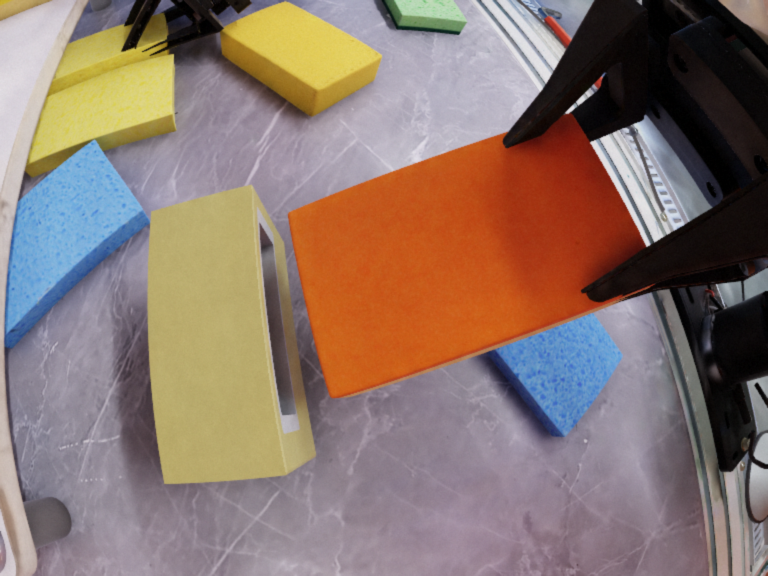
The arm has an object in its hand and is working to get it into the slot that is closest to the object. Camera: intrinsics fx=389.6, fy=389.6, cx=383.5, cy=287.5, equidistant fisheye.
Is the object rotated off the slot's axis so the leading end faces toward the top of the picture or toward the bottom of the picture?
Down
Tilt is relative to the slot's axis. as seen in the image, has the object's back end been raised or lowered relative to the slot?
it's been raised.
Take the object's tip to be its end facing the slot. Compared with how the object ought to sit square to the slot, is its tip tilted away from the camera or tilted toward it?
Away from the camera
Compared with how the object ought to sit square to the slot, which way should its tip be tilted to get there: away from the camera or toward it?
Toward it
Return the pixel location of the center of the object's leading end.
[313, 304]
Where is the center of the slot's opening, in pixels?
[275, 318]
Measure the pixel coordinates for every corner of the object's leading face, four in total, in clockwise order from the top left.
[284, 212], [306, 232], [346, 398], [325, 399]
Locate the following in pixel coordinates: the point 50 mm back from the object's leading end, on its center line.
[445, 257]
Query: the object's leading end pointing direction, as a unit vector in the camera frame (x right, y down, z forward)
[-0.93, 0.33, 0.15]
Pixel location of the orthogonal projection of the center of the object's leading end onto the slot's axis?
[315, 310]
